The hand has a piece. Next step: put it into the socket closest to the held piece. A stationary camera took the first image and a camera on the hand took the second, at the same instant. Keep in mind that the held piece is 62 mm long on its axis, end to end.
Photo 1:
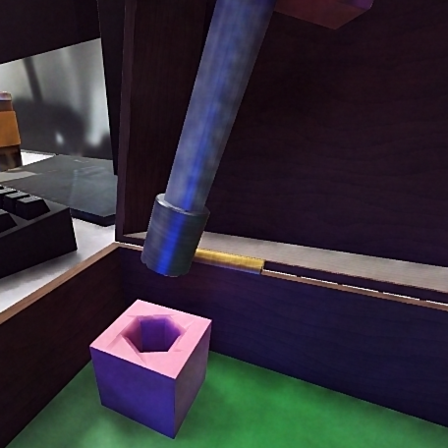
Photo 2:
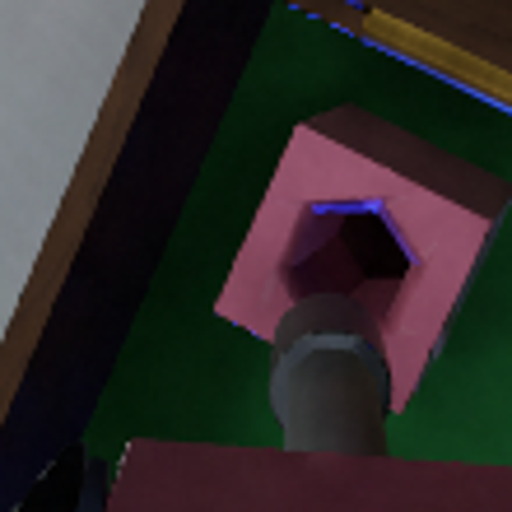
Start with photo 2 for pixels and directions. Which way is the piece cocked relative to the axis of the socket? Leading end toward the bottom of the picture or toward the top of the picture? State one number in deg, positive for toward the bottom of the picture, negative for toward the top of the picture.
0
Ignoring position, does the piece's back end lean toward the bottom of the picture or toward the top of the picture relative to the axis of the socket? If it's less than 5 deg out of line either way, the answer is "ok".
ok
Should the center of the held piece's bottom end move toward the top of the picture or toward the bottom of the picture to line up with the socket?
up
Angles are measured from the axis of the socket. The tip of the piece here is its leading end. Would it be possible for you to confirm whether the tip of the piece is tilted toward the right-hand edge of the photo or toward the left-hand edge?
It is tilted toward the left-hand edge.
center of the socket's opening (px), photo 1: (153, 332)
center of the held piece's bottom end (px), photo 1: (164, 264)
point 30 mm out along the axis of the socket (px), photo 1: (149, 228)
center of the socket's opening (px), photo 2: (348, 268)
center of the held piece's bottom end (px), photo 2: (328, 347)
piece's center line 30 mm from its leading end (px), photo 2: (335, 457)
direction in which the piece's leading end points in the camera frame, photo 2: [-0.02, -0.03, 1.00]
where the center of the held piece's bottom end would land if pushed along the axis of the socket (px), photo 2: (377, 294)
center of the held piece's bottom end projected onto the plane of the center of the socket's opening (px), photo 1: (164, 339)
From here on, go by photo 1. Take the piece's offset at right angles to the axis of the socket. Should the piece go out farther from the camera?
Yes
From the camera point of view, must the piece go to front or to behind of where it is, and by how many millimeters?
To behind, 3.0 mm
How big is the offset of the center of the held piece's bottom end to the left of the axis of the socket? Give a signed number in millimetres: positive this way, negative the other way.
-3.3
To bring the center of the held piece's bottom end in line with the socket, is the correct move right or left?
left
